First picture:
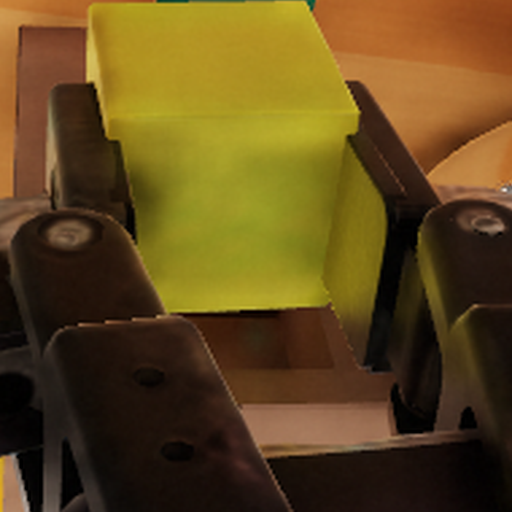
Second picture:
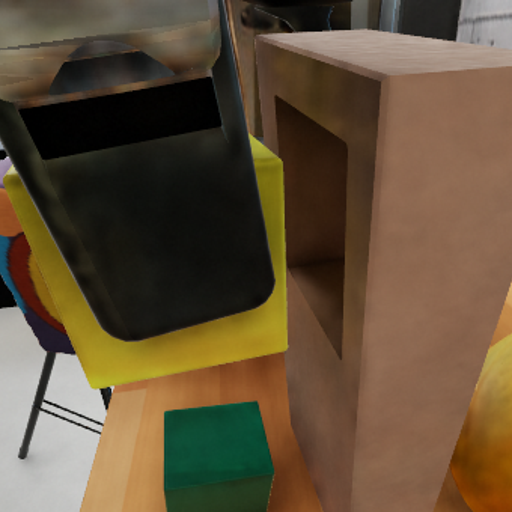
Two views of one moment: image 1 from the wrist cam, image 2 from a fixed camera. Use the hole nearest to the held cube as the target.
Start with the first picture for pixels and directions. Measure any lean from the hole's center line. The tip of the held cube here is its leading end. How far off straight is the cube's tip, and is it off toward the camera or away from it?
4°, away from the camera
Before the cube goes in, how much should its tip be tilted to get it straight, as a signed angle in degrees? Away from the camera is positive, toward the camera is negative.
-4°
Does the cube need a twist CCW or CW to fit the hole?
It needs a 2° twist CW.
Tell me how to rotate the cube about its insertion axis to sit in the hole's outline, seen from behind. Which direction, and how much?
Clockwise, 2 degrees
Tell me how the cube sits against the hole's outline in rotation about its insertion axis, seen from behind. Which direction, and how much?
Counterclockwise, 2 degrees
